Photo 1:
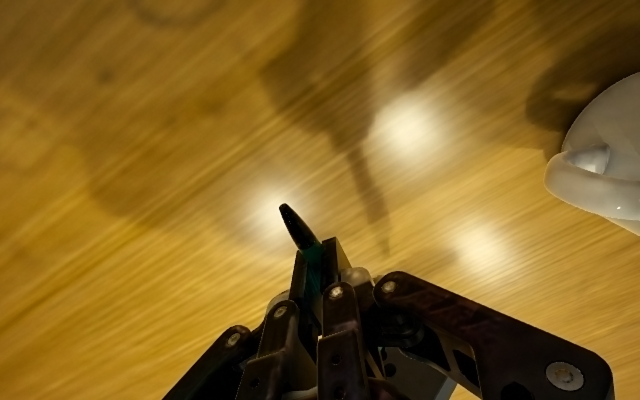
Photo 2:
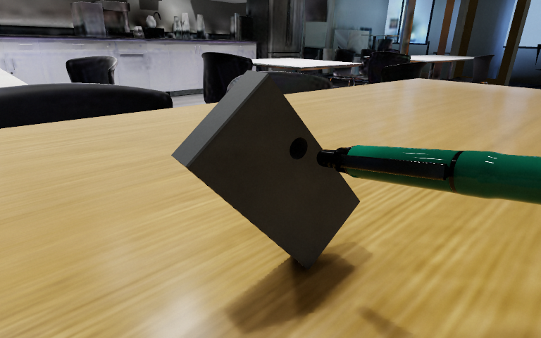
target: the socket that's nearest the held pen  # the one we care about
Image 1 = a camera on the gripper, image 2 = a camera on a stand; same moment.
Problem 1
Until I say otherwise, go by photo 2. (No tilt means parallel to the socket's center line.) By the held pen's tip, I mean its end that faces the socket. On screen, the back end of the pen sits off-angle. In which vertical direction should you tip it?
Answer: Down

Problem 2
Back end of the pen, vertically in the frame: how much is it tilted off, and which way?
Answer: 11°, up

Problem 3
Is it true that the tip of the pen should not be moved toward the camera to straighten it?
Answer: No

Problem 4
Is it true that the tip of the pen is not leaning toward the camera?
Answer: Yes
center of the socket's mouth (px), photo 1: (389,370)
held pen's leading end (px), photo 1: (382,356)
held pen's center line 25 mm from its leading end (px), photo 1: (371,339)
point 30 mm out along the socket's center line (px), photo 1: (374,341)
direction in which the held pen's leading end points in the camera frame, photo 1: [0.40, 0.72, 0.57]
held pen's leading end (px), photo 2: (320,157)
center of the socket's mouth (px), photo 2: (298,148)
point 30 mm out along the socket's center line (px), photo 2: (351,169)
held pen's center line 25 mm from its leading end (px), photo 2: (372,163)
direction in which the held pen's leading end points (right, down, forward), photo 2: [-0.56, -0.10, 0.82]
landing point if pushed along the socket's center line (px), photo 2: (298,148)
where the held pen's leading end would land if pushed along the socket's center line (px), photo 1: (390,370)
